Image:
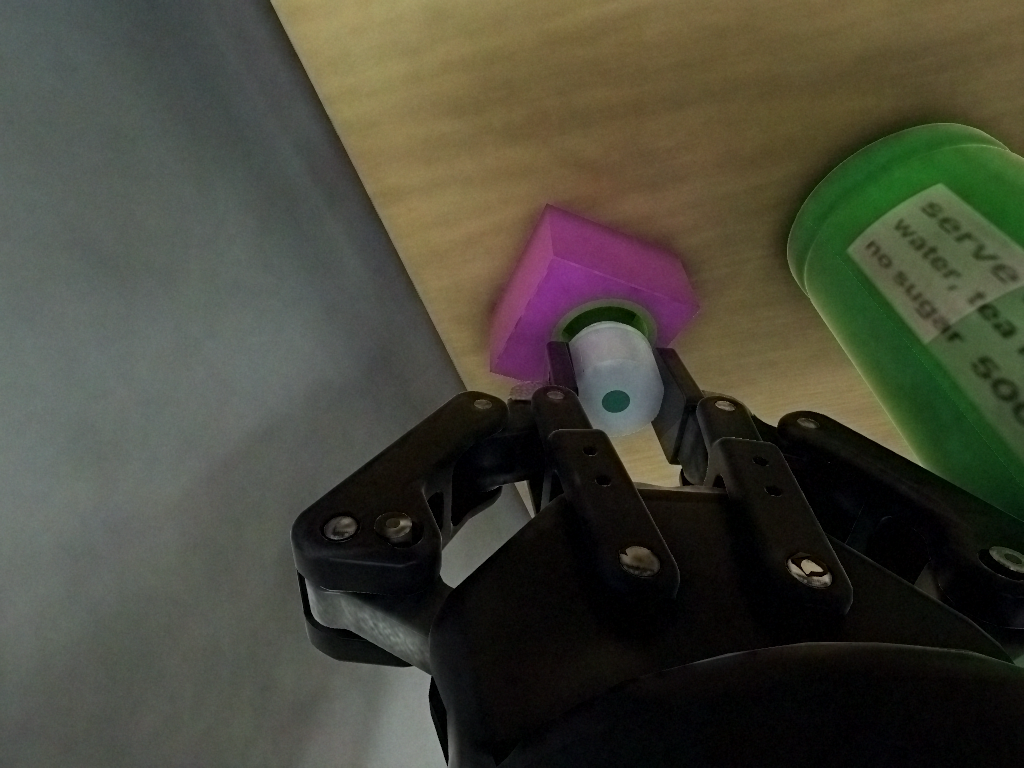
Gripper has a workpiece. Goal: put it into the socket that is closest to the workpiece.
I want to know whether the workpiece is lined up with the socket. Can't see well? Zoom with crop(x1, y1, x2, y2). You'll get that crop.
crop(490, 250, 710, 470)
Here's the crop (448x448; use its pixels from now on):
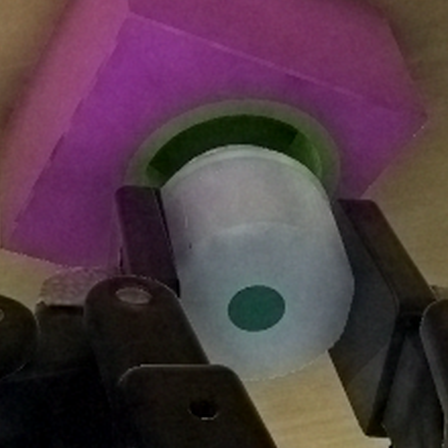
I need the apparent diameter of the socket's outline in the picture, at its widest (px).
182 px
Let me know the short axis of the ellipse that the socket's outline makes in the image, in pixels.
128 px
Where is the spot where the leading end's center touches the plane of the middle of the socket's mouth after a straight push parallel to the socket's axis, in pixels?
(229, 187)
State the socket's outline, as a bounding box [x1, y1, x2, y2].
[141, 115, 321, 246]
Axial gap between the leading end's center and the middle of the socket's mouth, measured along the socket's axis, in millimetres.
5.7 mm
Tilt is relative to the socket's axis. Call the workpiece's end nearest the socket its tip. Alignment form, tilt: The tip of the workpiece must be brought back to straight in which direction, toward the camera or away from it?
The tip must be brought back 13° toward the camera.
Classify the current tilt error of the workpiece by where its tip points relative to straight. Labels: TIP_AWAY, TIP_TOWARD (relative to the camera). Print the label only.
TIP_AWAY
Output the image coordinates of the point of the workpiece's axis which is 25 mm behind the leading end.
(253, 294)
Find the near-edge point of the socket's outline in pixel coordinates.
(216, 117)
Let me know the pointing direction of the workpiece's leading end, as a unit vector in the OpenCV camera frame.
[0.04, -0.57, 0.82]
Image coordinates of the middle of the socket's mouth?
(230, 185)
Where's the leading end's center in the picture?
(234, 210)
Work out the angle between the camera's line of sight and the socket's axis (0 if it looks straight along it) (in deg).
44 degrees
